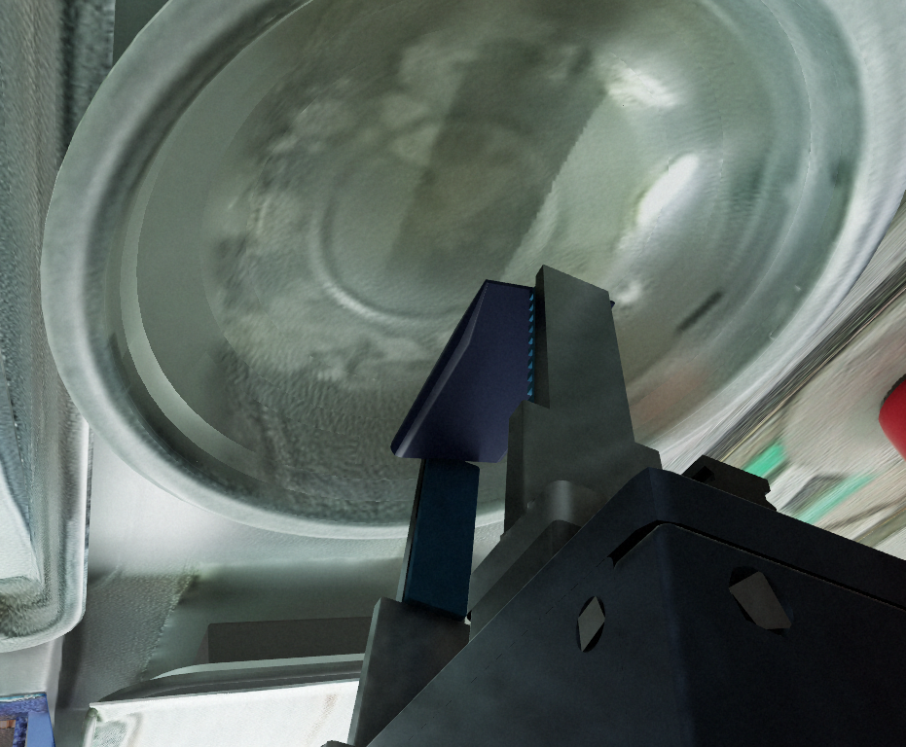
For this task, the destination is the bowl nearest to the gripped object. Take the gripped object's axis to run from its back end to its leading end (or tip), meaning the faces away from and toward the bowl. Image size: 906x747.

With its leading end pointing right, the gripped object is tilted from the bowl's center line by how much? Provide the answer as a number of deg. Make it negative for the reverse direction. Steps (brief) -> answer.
Leading end at (486, 380)
10 mm back along its center line: (496, 409)
If it were straight, that would be at (496, 408)
The difference has a component of 0.9 px left
At about 3.85 px/mm, that's 0.9 / 3.85 = 0.2 mm
Its back end leans asin(0.2 / 10) = 1° that way, so its leading end points right
Answer: 1
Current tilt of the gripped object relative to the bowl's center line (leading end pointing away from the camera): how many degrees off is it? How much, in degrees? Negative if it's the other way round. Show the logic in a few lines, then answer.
If it were straight, the gripped object would be seen about 53° from end-on
It's seen about 53° from end-on
Its back end leans 53 - 53 = 0°
Answer: 0
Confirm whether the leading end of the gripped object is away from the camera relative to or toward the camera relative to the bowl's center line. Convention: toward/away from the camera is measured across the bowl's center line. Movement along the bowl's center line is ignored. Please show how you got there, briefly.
Leading end at (486, 380), bowl at (503, 327)
Gap along the axis ≈ 2.2 mm
Pushed straight in, it lands at (483, 374)
Its miss has a component of 36.5 px away from the camera
Scale that way ≈ 2.41 px/mm
Offset = 36.5 / 2.41 = 15.1 mm
Answer: Away
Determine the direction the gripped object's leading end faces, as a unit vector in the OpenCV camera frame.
[-0.19, -0.75, 0.64]
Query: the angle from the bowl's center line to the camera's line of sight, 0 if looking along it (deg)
49
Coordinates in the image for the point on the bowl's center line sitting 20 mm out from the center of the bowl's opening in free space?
(528, 386)
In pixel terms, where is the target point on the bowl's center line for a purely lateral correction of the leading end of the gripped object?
(505, 333)
